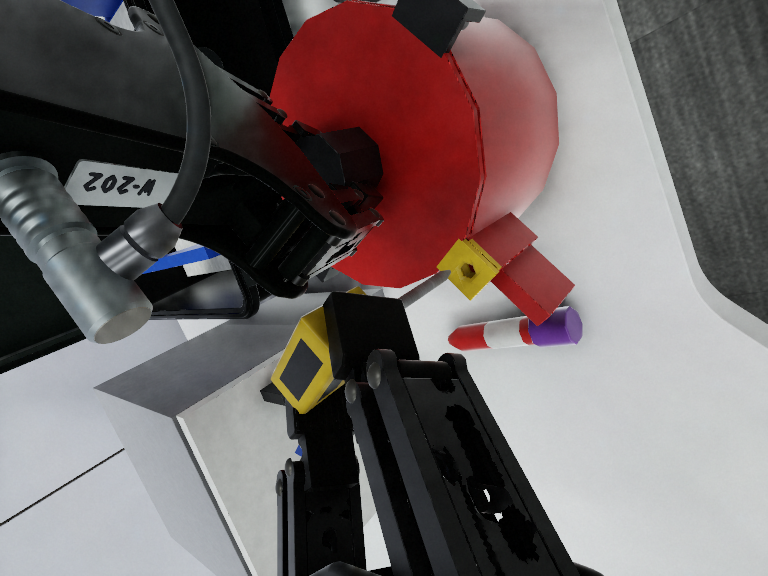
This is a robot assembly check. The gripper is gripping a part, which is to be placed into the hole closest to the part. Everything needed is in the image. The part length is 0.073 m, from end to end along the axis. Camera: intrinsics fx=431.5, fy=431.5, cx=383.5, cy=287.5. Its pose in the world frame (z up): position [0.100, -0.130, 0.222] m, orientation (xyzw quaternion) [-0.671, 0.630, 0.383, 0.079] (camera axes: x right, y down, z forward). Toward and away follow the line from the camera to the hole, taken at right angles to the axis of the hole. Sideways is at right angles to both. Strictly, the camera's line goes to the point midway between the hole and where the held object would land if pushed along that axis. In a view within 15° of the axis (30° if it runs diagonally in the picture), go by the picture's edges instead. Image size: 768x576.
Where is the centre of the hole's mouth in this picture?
[466, 272]

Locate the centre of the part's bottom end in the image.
[449, 271]

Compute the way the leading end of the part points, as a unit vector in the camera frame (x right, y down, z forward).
[0.61, -0.36, 0.71]

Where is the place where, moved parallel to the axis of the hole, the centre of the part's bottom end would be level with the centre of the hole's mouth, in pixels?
[468, 258]

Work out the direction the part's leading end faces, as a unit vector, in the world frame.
[-0.02, 0.01, -1.00]

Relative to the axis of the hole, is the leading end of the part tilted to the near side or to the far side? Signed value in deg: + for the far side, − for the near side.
1

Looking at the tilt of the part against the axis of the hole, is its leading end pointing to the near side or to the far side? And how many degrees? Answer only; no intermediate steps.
far side, 1°

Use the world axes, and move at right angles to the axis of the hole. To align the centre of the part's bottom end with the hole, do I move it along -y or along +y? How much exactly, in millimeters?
+y, 1.0 mm

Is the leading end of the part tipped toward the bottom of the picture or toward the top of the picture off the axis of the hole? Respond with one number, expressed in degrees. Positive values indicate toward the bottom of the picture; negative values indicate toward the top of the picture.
1

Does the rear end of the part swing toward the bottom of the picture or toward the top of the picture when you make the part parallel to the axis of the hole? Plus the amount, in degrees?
down, 1°

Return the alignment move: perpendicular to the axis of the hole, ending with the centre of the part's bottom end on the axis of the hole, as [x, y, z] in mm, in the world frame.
[-5.9, 1.0, 0.0]

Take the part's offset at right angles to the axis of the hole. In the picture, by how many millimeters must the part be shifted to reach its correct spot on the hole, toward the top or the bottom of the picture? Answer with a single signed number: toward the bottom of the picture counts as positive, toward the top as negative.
+3.8 mm

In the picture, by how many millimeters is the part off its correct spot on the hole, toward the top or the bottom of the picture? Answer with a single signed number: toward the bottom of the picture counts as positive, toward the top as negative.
-3.8 mm

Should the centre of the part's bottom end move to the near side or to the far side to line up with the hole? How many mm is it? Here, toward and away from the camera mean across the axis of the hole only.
far side, 4.6 mm

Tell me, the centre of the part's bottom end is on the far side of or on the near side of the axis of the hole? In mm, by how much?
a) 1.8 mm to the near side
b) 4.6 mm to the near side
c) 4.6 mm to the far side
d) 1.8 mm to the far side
b

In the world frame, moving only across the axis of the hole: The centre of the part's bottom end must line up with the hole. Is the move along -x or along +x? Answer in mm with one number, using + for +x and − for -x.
-5.9
